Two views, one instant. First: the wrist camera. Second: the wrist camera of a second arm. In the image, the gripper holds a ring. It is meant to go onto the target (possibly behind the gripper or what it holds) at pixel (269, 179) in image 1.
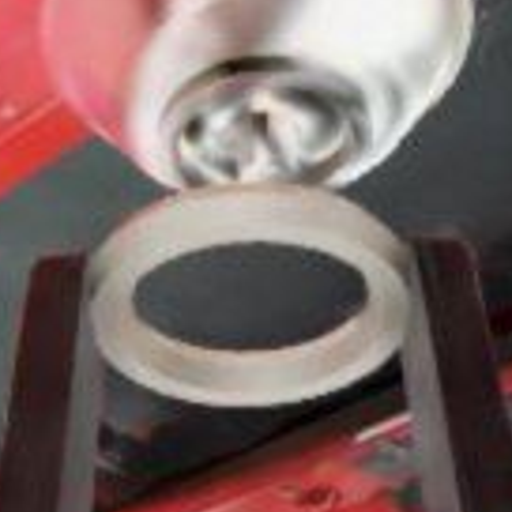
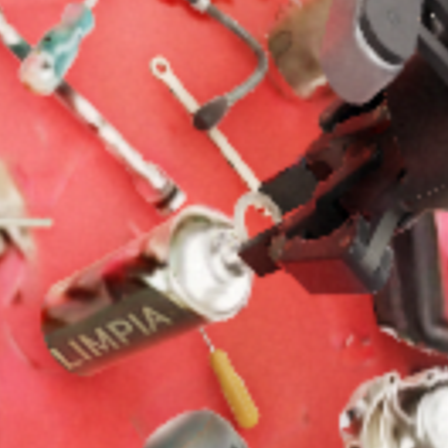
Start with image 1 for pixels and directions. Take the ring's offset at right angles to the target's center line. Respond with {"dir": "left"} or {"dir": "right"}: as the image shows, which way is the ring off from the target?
{"dir": "left"}
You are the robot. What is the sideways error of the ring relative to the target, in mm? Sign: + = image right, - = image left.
-3.4 mm
